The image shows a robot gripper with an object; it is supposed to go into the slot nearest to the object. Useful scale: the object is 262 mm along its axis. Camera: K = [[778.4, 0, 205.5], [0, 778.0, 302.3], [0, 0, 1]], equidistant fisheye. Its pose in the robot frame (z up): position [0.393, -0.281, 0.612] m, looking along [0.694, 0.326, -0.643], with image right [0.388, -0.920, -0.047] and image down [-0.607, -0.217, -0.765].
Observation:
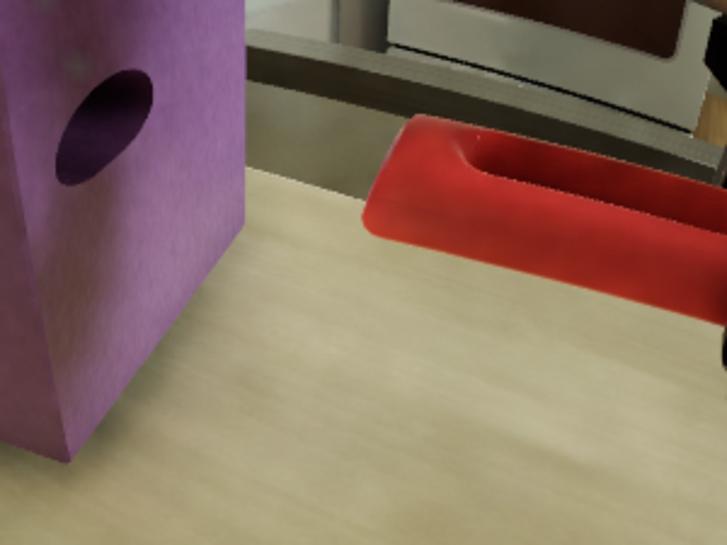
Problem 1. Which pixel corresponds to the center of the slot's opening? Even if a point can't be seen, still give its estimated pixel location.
x=108, y=121
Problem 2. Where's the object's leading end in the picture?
x=384, y=164
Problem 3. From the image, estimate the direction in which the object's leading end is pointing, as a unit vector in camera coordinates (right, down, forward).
[-0.90, -0.25, 0.36]
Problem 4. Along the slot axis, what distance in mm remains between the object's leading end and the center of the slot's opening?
32.3 mm
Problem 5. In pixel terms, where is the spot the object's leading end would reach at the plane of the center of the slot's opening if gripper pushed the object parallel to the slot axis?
x=104, y=120
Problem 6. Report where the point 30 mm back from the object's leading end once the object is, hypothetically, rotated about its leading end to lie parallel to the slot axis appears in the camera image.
x=670, y=226
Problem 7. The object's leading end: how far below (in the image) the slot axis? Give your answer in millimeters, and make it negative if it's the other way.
-0.1
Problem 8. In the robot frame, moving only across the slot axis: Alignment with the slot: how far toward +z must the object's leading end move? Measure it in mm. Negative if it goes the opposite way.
-0.5
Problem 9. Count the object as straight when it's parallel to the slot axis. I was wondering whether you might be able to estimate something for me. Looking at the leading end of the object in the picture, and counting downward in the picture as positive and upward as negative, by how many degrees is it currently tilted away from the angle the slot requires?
-2°
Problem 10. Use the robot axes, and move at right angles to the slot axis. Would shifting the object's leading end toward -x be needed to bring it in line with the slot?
no
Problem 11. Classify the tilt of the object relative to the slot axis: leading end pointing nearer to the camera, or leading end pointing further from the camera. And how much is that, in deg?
further, 3°
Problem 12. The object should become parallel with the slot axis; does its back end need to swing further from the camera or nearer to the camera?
further
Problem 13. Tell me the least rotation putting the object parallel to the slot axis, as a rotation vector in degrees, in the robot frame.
[0, 0, 3]
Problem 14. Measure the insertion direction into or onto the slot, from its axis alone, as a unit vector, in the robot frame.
[0.00, 1.00, 0.00]
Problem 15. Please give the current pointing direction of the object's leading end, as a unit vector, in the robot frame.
[0.06, 1.00, 0.00]
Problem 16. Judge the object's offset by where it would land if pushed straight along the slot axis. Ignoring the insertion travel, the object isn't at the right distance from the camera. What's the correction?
Move it farther from the camera.
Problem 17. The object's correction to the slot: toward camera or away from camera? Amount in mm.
Away from camera, 0.9 mm.
